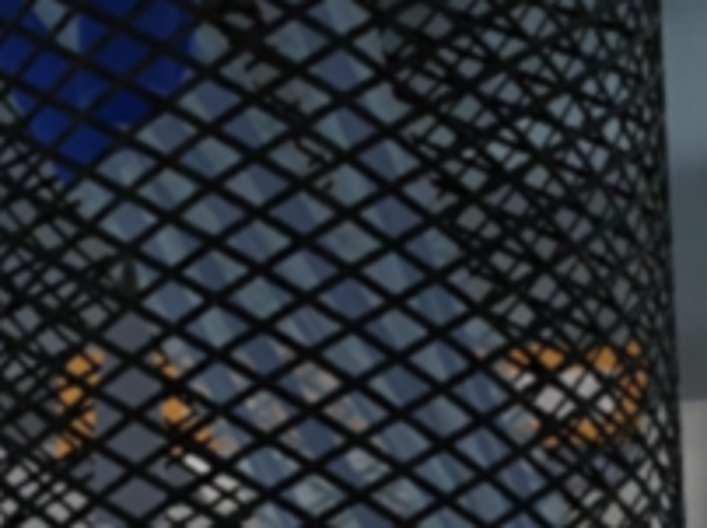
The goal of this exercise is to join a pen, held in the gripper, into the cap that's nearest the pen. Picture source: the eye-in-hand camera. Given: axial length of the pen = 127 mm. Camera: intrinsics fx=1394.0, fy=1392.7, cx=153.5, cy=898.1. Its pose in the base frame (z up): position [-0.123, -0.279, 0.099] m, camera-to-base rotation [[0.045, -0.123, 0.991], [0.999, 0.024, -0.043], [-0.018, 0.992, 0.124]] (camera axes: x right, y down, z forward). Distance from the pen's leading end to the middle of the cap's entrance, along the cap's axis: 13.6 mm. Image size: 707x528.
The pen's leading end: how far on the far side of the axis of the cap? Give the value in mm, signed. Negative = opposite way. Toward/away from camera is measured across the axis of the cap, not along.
-3.8
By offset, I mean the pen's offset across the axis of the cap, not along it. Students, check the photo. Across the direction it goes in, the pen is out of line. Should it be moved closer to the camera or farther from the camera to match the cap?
Farther
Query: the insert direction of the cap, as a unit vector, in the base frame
[0.00, 0.00, -1.00]
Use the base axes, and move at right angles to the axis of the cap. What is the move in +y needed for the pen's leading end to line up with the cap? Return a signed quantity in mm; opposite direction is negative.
-0.6
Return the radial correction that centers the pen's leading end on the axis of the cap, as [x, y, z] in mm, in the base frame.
[3.8, -0.6, 0.0]
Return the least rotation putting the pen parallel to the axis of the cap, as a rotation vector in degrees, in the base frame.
[0, -7, 0]
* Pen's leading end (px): (129,245)
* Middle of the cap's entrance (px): (127,106)
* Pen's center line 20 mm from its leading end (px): (128,471)
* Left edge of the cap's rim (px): (87,105)
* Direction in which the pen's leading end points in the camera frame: [0.01, -0.97, -0.25]
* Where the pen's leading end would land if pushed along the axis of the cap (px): (131,88)
